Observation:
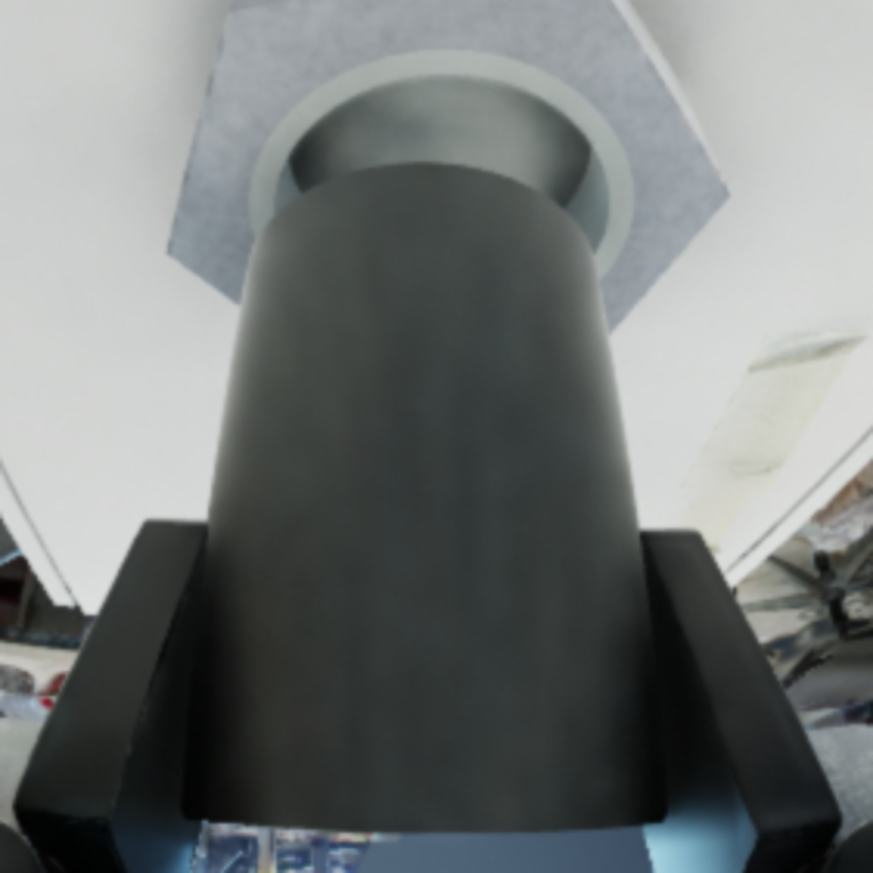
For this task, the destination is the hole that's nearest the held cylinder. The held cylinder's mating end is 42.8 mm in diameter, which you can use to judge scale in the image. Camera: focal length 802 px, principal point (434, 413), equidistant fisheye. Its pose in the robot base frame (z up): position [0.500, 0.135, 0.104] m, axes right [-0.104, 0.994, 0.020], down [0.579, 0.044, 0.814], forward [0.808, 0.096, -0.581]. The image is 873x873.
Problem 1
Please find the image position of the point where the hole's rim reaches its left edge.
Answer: (275, 227)

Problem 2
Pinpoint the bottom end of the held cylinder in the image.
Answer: (421, 285)

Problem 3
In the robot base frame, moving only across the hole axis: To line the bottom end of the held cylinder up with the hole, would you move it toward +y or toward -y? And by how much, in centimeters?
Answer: +y, 0.27 cm

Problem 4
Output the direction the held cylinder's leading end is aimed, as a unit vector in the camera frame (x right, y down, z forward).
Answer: [-0.01, -0.87, 0.50]

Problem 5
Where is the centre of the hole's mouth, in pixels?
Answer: (442, 220)

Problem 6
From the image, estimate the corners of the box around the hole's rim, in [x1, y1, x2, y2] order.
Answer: [274, 75, 609, 331]

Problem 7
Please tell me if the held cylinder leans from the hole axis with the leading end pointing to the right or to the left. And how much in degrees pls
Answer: right, 0.6°

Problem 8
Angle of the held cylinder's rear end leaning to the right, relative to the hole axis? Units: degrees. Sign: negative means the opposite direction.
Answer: -0.6

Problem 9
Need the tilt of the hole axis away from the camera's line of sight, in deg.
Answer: 40.7°

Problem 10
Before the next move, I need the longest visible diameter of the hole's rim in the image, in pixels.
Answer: 336 px

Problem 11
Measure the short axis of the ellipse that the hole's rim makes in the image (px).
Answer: 255 px

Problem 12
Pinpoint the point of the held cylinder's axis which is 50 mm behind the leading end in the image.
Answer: (424, 708)

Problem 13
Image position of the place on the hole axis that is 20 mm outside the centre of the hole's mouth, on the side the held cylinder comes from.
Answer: (447, 334)

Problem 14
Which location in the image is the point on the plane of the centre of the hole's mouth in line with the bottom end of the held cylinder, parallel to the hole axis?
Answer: (421, 225)

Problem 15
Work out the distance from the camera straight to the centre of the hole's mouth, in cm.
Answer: 10.6 cm

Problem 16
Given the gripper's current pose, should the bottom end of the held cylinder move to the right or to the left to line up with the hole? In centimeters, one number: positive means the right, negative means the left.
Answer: 0.28

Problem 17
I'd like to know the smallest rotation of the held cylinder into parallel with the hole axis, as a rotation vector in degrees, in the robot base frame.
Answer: [0, -5, 0]

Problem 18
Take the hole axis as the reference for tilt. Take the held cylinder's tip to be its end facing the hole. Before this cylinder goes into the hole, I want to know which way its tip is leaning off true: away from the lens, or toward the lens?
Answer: Toward the lens

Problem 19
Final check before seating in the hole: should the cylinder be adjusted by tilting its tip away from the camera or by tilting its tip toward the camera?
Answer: It should be adjusted by tilting its tip 5.4° away from the camera.

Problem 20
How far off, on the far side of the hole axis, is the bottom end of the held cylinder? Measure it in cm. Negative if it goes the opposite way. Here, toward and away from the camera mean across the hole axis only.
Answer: 0.08

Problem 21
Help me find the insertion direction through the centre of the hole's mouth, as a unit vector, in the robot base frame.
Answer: [0.00, 0.00, -1.00]

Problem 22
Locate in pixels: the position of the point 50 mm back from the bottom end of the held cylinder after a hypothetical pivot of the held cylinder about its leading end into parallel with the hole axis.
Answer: (428, 697)

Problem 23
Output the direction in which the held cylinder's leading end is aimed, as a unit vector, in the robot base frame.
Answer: [-0.10, 0.00, -1.00]
